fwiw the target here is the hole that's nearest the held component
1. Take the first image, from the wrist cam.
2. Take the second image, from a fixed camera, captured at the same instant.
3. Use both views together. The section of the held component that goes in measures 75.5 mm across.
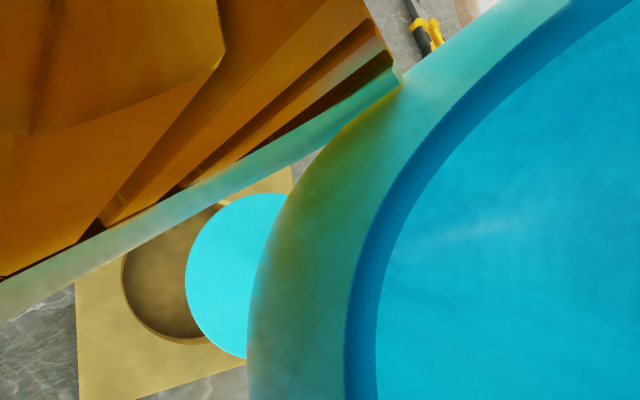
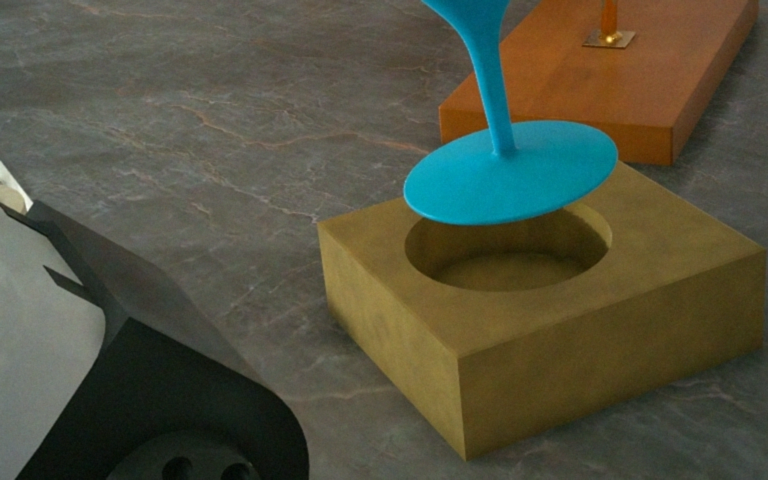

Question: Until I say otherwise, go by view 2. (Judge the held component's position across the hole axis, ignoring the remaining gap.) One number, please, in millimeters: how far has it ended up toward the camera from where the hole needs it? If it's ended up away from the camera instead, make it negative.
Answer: +24 mm
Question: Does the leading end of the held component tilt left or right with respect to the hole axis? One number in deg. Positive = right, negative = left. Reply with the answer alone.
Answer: 7.6
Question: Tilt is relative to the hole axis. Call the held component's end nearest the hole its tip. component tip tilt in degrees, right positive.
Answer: 7.6
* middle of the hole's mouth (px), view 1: [205, 266]
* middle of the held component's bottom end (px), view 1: [272, 272]
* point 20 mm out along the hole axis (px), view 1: [212, 263]
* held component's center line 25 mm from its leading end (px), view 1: [291, 277]
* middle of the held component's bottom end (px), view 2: [509, 172]
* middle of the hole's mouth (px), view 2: [507, 238]
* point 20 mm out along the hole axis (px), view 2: [504, 191]
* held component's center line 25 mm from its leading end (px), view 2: [496, 107]
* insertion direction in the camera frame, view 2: [0.10, 0.88, 0.47]
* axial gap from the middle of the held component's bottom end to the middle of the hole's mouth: 40 mm
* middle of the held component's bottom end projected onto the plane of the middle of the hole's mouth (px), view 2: [515, 270]
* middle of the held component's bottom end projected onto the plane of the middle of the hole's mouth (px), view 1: [248, 276]
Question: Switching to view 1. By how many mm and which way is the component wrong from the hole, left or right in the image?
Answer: 24 mm right
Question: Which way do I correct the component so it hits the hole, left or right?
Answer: left
